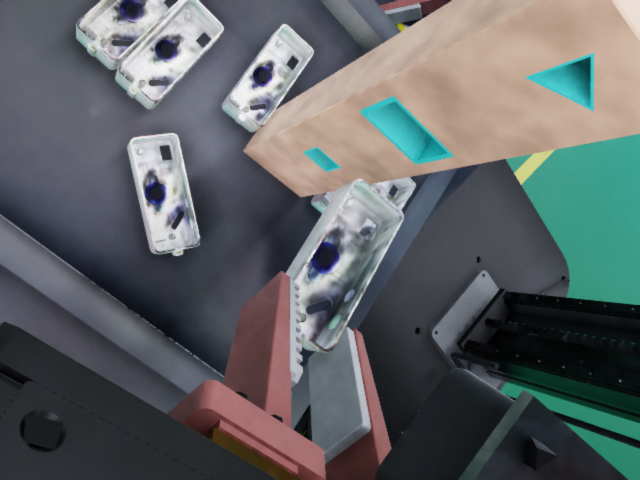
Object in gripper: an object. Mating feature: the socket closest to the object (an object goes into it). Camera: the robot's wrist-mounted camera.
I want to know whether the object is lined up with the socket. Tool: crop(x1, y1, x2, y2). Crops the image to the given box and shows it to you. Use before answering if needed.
crop(250, 0, 560, 310)
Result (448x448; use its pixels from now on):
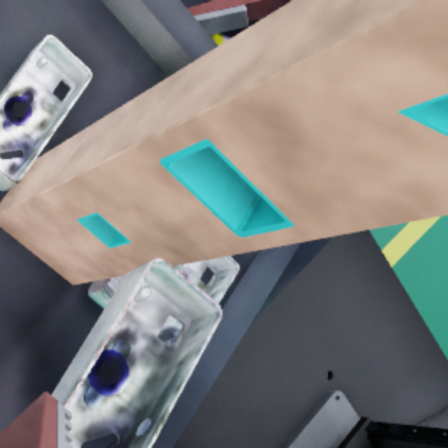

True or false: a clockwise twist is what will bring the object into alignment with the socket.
True

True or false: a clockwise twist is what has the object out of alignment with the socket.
False

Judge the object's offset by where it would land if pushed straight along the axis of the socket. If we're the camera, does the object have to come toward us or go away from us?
toward us

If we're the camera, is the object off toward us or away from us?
away from us

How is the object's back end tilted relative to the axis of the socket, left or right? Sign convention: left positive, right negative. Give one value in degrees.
-0.5

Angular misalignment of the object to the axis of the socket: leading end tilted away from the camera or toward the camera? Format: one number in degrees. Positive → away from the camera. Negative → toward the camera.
4.9

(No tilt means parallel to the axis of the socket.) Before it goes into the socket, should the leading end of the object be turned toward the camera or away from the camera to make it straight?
toward

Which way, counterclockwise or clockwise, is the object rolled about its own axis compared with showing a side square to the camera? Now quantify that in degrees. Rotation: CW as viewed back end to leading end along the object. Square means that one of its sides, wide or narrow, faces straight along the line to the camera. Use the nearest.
Clockwise, 19.2 degrees
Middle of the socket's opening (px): (224, 192)
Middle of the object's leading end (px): (179, 284)
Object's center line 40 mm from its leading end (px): (100, 420)
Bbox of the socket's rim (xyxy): [165, 146, 286, 232]
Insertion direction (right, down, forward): [0.50, -0.82, 0.26]
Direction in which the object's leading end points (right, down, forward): [0.49, -0.80, 0.34]
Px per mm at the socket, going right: 4.2
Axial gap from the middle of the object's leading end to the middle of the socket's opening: 20.2 mm
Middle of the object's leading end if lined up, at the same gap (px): (184, 260)
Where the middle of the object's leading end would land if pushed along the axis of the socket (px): (217, 221)
